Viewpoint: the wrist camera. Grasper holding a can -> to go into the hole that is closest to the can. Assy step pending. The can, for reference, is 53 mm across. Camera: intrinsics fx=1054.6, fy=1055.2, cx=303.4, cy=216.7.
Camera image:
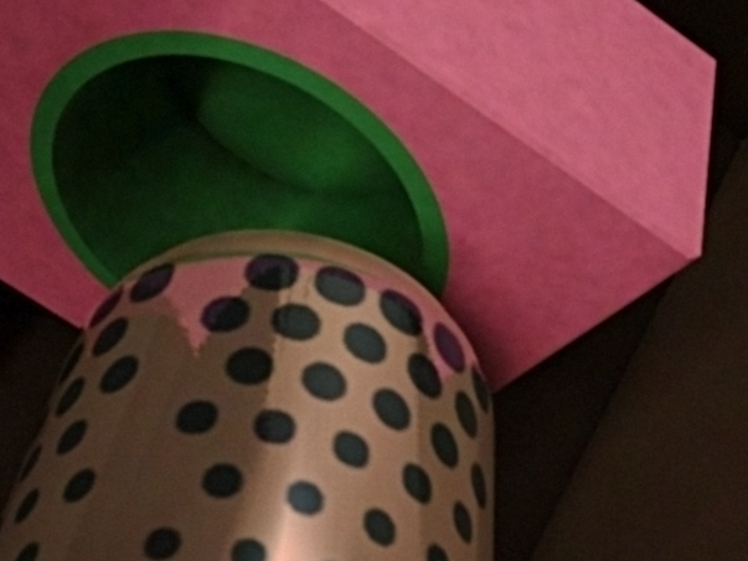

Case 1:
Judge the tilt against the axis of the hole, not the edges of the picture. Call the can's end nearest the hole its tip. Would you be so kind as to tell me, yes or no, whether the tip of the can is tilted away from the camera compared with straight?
Yes
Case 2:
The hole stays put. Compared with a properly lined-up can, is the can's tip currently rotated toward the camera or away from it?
The tip is rotated 5° away from the camera.
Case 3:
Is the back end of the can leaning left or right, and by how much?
Right, 9°
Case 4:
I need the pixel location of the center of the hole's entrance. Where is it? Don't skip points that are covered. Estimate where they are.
(231, 221)
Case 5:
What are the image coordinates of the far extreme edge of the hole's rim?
(186, 326)
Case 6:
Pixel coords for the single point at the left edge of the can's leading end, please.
(119, 297)
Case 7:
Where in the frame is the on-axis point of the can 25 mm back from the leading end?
(255, 523)
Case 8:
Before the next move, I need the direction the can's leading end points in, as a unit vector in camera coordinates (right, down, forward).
[0.14, -0.66, 0.74]
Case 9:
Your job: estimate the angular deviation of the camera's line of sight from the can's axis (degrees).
50°
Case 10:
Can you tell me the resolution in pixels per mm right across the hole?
7.1
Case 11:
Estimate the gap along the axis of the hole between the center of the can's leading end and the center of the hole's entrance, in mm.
17.2 mm
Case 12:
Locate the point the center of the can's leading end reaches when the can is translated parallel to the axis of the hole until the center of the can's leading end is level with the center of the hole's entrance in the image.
(327, 265)
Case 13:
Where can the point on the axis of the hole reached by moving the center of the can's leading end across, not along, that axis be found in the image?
(183, 308)
